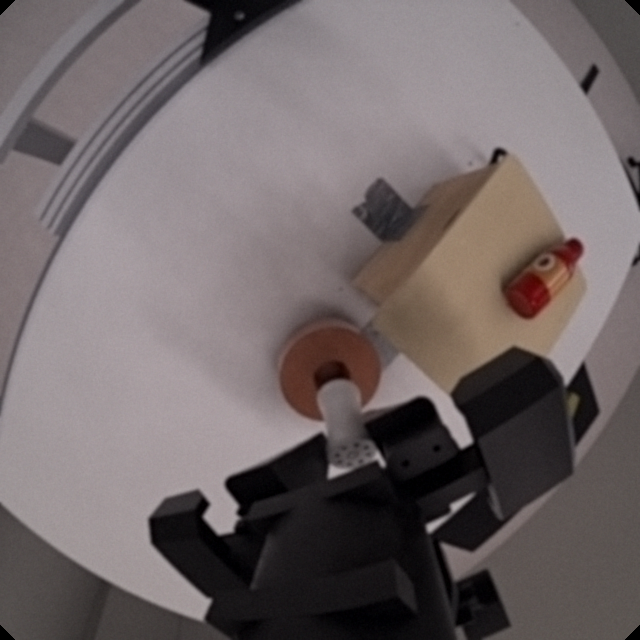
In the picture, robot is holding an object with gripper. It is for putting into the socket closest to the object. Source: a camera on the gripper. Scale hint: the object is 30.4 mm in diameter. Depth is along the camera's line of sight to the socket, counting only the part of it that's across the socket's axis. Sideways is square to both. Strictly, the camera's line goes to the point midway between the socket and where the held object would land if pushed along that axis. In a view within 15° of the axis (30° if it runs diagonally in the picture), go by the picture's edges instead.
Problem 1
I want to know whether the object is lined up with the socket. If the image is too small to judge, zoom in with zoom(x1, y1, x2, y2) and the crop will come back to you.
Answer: zoom(260, 310, 430, 480)
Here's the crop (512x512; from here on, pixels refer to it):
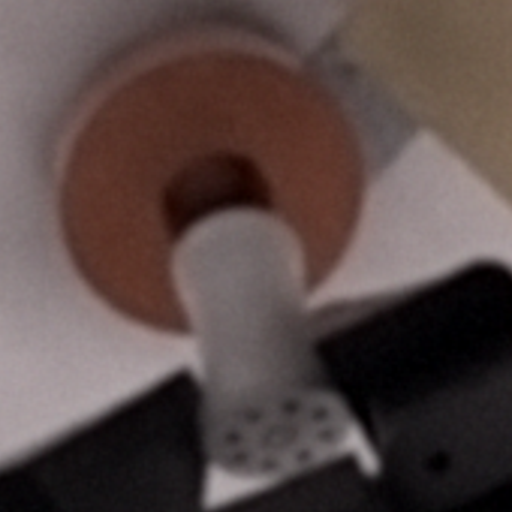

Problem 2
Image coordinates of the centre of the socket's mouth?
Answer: [217, 205]

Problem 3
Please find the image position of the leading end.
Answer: [235, 256]

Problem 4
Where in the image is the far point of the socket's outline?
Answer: [238, 250]

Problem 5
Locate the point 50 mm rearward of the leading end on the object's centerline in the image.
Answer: [274, 417]

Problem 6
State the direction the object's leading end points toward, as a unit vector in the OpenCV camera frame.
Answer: [-0.11, -0.45, 0.89]

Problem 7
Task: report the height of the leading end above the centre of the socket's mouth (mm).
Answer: 35.3 mm

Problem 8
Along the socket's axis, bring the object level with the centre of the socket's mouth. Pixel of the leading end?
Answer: [209, 199]

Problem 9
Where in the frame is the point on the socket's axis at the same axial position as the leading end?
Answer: [244, 263]

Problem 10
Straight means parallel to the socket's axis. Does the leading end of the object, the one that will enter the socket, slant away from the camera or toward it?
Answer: toward

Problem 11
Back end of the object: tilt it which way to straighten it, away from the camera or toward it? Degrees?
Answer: Toward the camera, 12°

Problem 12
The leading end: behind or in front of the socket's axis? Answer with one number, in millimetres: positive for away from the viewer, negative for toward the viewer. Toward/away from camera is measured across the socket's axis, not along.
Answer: -2.7

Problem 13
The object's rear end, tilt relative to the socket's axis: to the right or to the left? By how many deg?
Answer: Left, 7°

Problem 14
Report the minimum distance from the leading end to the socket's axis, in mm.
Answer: 3.0 mm
